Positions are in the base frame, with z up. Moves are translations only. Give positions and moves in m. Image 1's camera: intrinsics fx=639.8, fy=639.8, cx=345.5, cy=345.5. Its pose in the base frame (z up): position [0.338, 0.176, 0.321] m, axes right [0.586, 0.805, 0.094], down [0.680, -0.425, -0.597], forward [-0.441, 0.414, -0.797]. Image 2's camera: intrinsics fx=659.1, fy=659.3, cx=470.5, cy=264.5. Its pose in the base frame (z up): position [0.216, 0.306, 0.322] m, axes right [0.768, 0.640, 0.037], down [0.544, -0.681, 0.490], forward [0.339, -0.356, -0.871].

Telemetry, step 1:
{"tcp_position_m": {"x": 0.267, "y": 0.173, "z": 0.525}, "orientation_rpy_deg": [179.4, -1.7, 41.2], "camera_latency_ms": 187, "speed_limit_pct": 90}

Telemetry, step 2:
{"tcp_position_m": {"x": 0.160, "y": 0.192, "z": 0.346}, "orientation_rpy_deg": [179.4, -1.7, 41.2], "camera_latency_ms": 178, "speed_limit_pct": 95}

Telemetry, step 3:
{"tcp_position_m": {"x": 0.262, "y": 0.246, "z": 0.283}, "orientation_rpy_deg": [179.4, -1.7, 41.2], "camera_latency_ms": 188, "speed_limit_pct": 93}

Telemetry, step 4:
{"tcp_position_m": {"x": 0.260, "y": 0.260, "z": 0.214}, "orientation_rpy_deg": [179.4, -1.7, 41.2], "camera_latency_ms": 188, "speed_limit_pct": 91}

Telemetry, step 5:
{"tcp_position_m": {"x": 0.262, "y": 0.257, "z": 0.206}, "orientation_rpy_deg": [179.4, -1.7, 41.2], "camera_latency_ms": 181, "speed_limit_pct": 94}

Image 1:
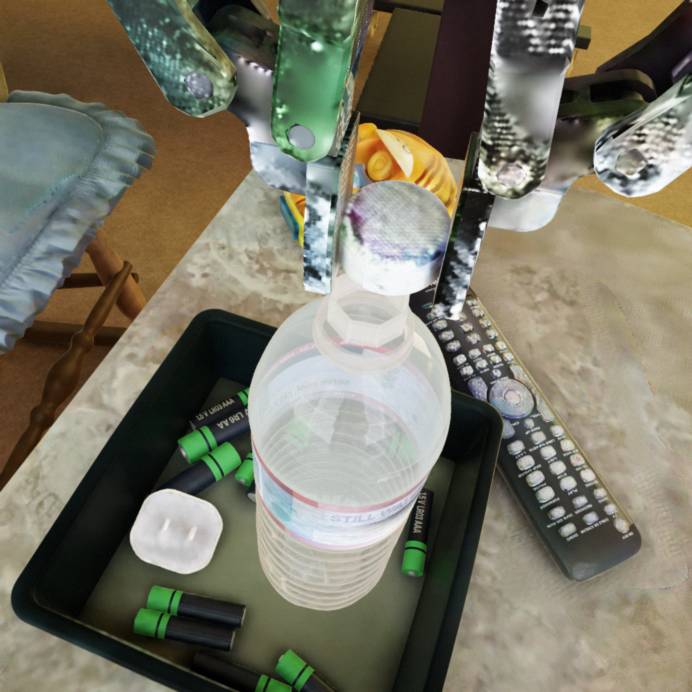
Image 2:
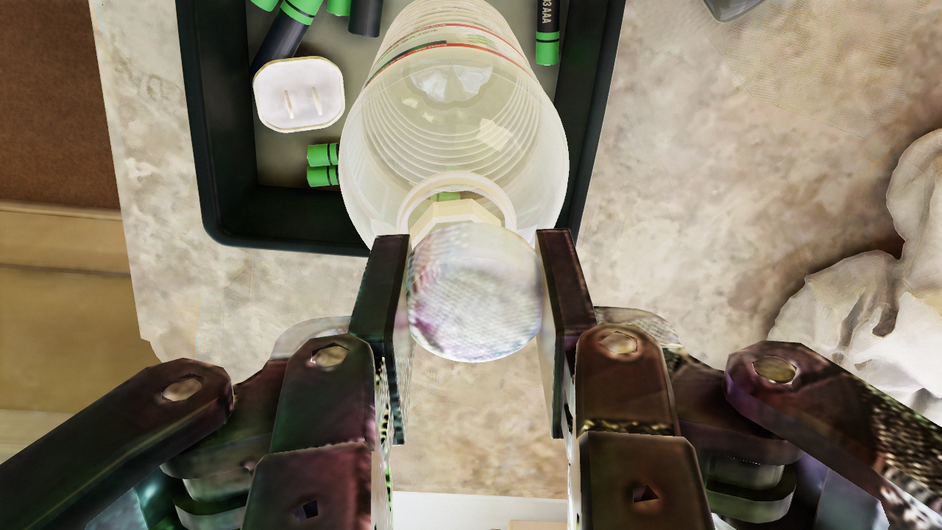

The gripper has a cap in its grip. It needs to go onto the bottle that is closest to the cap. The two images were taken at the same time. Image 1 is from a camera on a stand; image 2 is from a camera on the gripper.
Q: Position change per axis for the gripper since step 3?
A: {"x": 0.000, "y": 0.011, "z": -0.077}
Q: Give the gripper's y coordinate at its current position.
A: 0.257 m
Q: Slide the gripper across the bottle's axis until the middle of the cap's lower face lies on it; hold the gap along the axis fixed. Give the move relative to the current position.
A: {"x": 0.000, "y": -0.004, "z": 0.000}
